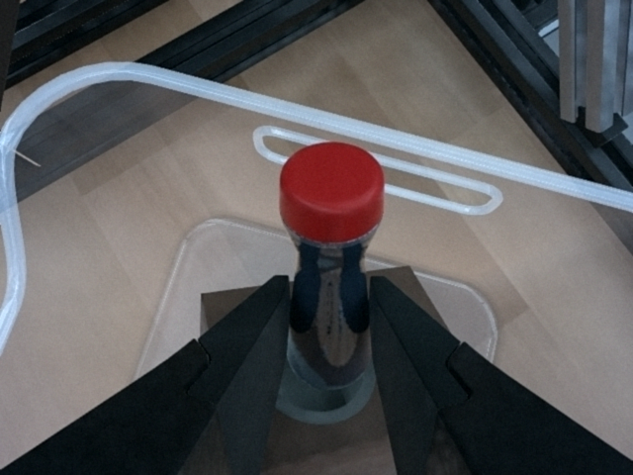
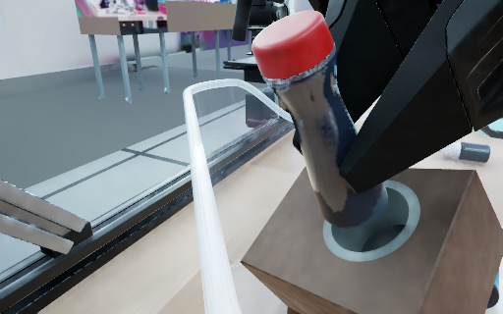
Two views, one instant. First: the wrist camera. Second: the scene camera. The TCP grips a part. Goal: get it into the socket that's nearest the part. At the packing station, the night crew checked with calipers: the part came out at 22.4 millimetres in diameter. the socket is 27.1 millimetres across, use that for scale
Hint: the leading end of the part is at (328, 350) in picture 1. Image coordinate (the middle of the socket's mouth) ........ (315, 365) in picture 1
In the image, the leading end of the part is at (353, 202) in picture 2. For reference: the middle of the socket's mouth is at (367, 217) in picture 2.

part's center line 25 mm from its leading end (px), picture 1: (329, 298)
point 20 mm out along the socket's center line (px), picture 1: (329, 320)
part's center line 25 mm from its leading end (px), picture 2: (331, 148)
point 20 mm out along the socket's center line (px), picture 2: (339, 178)
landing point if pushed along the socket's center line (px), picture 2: (362, 215)
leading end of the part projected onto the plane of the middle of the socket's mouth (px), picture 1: (324, 365)

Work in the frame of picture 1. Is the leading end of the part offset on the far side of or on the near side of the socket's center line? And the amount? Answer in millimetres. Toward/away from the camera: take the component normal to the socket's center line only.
0.9 mm to the far side

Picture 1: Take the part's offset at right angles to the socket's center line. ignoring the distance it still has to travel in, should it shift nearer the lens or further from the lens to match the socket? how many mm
nearer the lens, 0.9 mm

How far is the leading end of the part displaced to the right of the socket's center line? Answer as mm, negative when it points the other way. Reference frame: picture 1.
2.2

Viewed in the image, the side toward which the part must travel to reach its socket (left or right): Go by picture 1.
Left

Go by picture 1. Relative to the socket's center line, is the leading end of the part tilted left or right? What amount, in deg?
8° right

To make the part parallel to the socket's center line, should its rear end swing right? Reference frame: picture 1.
yes

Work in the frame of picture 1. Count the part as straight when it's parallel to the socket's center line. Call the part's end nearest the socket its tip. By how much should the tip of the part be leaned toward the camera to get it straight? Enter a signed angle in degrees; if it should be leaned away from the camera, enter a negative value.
9°

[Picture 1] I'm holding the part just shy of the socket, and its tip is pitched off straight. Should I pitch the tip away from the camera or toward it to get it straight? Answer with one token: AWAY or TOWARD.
TOWARD

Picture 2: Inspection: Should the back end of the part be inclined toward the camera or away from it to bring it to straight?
The back end should be inclined 8° away from the camera.

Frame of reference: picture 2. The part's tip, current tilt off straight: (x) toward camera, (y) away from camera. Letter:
y
